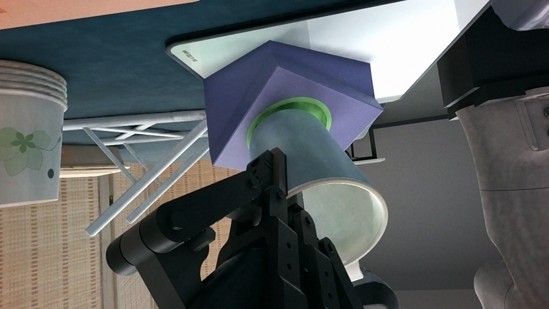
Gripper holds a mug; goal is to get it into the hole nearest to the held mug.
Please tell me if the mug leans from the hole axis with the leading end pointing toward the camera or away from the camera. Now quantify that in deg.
Away, 17°
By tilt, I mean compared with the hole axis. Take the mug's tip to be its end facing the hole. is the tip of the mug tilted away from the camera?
yes
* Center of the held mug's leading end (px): [287, 143]
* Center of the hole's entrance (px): [289, 133]
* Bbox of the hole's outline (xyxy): [251, 101, 326, 159]
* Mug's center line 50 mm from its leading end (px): [302, 180]
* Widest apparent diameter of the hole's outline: 79 px
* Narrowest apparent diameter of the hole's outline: 52 px
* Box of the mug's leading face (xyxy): [249, 108, 325, 174]
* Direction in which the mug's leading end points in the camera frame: [-0.16, -0.54, 0.82]
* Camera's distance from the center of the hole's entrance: 26.2 cm
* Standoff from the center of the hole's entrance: 10.2 mm
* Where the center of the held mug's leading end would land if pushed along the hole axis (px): [284, 135]
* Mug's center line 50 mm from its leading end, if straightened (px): [308, 192]
